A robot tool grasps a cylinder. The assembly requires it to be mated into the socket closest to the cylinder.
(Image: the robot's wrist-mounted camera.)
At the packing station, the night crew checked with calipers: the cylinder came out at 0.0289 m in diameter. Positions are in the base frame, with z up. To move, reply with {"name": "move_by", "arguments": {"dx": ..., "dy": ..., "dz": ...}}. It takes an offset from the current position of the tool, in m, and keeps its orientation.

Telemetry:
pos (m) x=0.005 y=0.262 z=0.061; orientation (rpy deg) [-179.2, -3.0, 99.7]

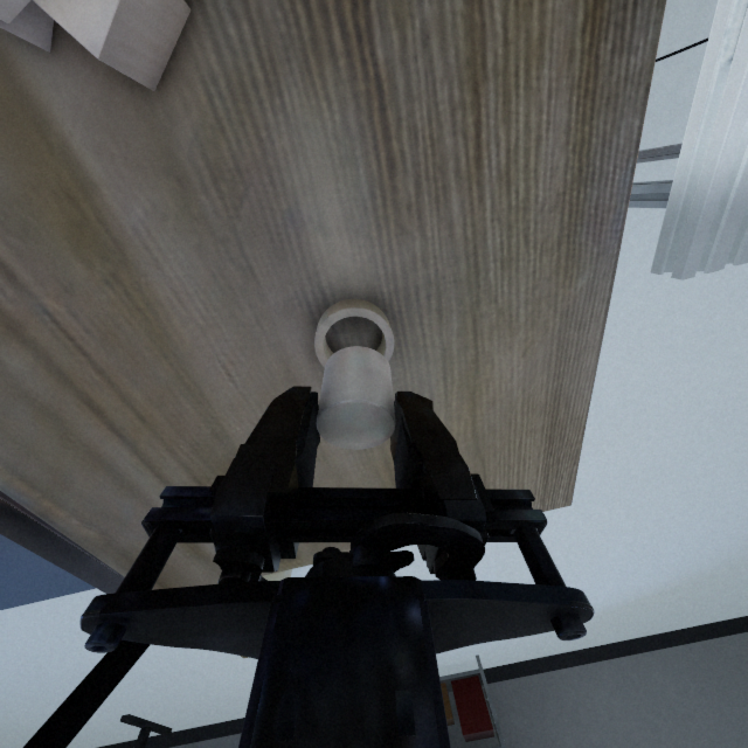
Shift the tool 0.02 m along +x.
{"name": "move_by", "arguments": {"dx": 0.020, "dy": 0.000, "dz": 0.000}}
